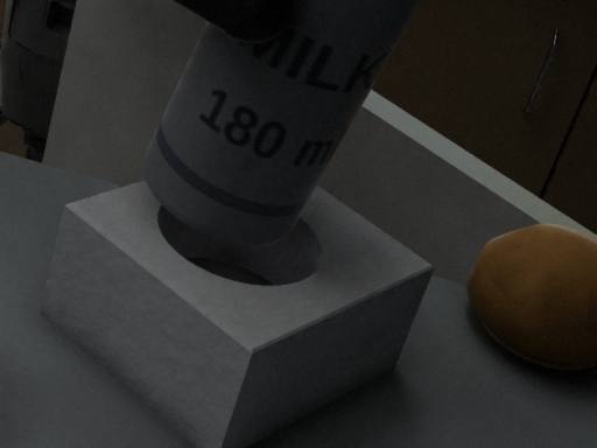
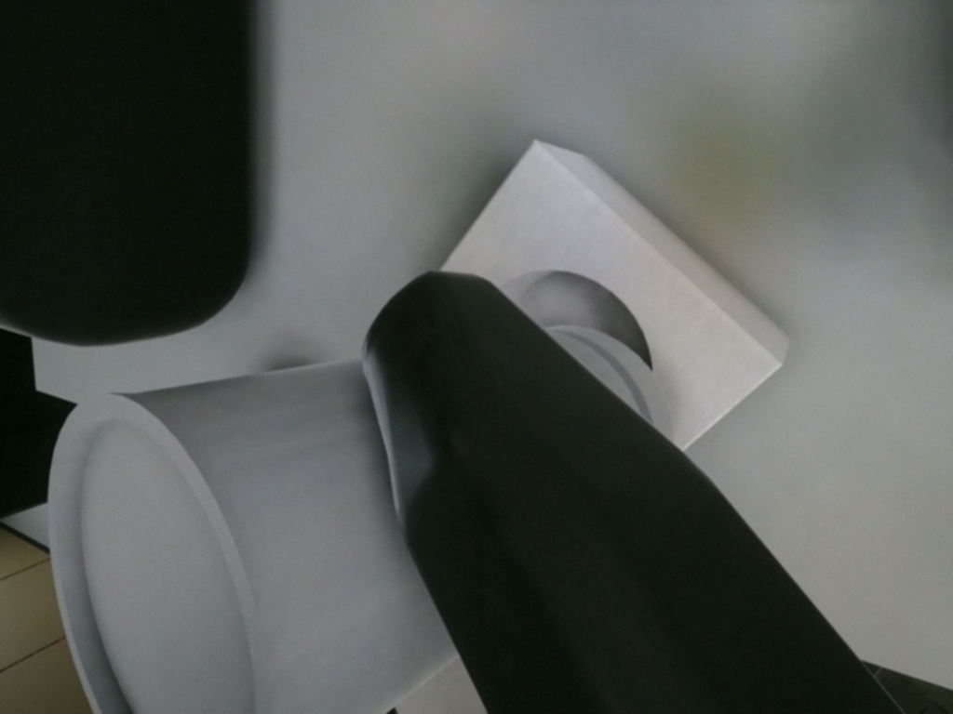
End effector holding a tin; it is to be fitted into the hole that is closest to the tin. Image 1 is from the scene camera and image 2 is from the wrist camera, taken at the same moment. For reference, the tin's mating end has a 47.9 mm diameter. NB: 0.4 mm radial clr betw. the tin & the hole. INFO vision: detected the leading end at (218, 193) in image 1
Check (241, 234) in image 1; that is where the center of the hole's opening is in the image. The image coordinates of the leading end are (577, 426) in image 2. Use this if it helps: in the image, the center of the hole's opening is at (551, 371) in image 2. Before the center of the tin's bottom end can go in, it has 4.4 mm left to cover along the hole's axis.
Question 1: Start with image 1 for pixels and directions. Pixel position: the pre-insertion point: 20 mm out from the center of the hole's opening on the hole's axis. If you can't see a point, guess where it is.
(259, 175)
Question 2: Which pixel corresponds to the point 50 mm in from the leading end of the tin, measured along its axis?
(290, 53)
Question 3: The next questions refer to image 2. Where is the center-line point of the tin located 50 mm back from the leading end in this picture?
(436, 486)
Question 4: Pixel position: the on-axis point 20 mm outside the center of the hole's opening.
(516, 388)
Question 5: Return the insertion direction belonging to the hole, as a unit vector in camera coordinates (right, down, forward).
[0.47, -0.17, 0.86]
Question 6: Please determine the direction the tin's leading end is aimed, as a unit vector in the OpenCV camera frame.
[0.61, -0.12, 0.79]
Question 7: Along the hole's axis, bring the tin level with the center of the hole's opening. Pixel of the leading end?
(583, 422)
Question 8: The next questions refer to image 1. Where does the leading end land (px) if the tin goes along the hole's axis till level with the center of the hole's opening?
(214, 206)
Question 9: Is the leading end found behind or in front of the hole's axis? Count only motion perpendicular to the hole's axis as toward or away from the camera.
behind
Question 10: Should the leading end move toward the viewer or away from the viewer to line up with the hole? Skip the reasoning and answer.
toward
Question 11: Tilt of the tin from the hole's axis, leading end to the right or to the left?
left
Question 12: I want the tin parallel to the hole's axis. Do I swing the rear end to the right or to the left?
left
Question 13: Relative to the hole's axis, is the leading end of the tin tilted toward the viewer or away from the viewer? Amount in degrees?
away, 1°
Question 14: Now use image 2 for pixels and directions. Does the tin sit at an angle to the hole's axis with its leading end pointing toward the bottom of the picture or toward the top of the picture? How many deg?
down, 2°
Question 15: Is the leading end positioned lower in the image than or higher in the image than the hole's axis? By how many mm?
lower, 11.5 mm
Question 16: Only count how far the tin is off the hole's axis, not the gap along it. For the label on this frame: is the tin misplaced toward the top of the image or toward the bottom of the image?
Bottom
